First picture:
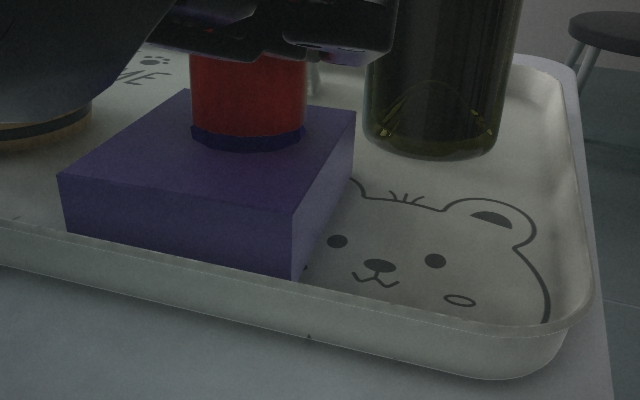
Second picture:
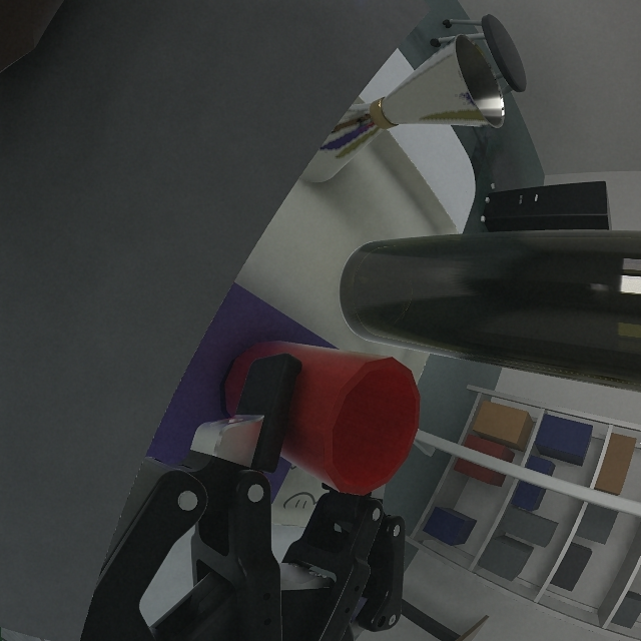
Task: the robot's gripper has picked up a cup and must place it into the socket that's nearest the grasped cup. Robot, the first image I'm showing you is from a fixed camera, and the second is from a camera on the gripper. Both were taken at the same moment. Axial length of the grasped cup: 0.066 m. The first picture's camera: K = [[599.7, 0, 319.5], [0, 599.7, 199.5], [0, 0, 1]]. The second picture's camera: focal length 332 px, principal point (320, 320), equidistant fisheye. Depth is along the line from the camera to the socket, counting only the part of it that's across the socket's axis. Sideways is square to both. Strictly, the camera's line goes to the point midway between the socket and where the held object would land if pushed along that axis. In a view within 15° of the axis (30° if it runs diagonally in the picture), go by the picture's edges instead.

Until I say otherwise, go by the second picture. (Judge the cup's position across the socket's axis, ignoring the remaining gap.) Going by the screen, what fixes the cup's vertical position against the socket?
Bring it lower

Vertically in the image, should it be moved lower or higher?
Lower

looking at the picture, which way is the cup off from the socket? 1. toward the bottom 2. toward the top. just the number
2

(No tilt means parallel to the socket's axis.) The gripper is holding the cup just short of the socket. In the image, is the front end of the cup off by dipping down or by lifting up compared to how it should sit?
down
